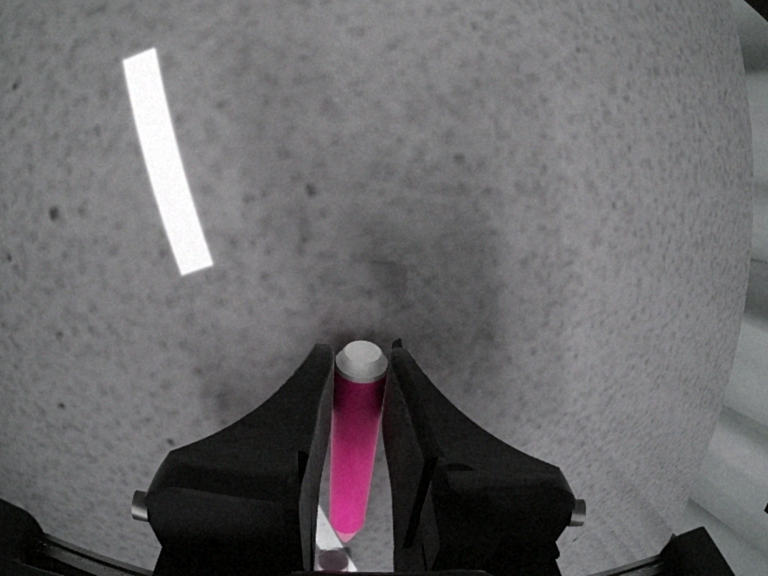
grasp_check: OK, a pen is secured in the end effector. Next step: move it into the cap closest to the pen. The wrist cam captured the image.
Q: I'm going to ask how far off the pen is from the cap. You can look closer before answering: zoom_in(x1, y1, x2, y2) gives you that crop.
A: zoom_in(310, 476, 410, 576)
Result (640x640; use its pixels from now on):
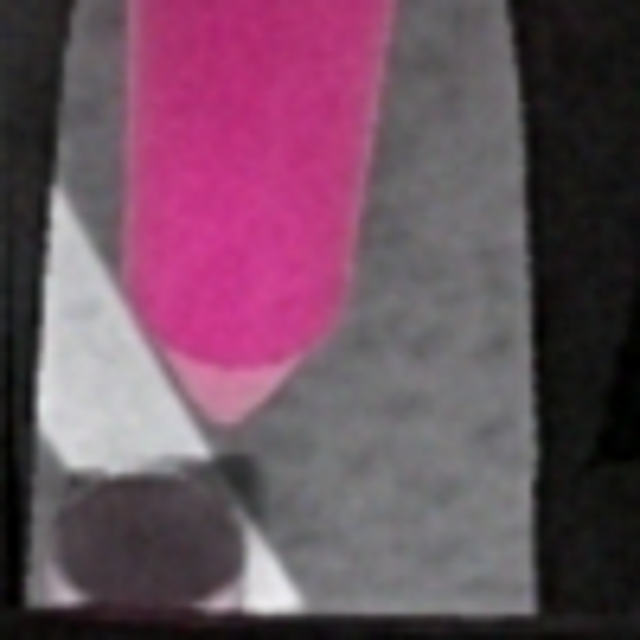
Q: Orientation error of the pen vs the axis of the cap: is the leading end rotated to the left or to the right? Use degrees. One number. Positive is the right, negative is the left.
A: -1
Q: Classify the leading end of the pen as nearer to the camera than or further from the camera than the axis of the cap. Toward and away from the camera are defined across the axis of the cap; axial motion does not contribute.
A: Further
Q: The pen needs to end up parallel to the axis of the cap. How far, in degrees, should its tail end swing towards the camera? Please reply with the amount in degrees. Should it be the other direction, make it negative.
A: -12
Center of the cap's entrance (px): (147, 545)
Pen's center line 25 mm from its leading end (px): (237, 261)
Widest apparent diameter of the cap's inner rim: 180 px
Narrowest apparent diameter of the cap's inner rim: 137 px
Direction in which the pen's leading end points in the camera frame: [-0.11, 0.88, 0.47]
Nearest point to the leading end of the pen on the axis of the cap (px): (148, 428)
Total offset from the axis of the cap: 6.2 mm
